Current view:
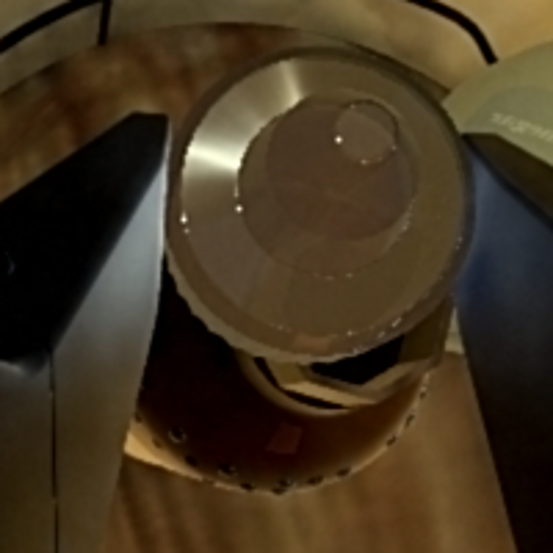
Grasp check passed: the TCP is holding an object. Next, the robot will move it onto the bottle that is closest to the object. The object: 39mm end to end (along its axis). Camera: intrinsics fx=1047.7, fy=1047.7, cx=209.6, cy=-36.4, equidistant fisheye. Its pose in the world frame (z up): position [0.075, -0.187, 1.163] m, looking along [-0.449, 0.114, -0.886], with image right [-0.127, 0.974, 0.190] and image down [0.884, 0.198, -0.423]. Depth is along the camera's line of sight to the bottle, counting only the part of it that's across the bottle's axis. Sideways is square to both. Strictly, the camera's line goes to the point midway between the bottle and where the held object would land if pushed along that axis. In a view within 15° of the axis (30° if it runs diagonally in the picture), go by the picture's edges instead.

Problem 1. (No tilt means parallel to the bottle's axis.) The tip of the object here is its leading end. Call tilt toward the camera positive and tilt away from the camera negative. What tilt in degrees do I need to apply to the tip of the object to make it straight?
+9°

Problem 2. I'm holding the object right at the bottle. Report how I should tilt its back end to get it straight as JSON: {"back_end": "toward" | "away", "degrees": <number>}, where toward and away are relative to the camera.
{"back_end": "away", "degrees": 9}

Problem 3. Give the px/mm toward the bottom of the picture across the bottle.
7.8

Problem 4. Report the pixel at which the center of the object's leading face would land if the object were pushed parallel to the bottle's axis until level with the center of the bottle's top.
(263, 252)

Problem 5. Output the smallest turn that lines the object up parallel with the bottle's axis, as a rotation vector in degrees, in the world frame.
[-9, -3, 0]

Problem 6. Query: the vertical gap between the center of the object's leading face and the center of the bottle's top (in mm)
18 mm

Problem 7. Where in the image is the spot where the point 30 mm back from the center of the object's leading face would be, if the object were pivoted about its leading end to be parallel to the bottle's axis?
(403, 151)

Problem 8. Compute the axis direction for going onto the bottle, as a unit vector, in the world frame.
[0.00, 0.00, -1.00]

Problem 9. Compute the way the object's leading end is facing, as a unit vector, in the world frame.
[-0.04, 0.15, -0.99]

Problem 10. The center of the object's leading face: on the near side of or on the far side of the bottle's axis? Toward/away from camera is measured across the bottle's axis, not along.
Near side

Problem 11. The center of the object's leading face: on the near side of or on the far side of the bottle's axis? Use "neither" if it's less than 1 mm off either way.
Near side

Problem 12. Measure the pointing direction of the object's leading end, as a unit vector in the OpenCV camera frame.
[-0.03, 0.41, 0.91]

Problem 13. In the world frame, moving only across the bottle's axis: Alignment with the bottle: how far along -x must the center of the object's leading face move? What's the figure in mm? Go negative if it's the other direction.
-5

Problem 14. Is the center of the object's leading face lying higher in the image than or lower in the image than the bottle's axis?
Higher

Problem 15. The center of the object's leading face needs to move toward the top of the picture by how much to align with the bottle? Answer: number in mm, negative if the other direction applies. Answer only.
-12

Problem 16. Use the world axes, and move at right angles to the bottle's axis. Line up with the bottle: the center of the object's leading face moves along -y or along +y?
+y

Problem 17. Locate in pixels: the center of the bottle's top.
(366, 304)

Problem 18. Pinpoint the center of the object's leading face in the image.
(303, 224)
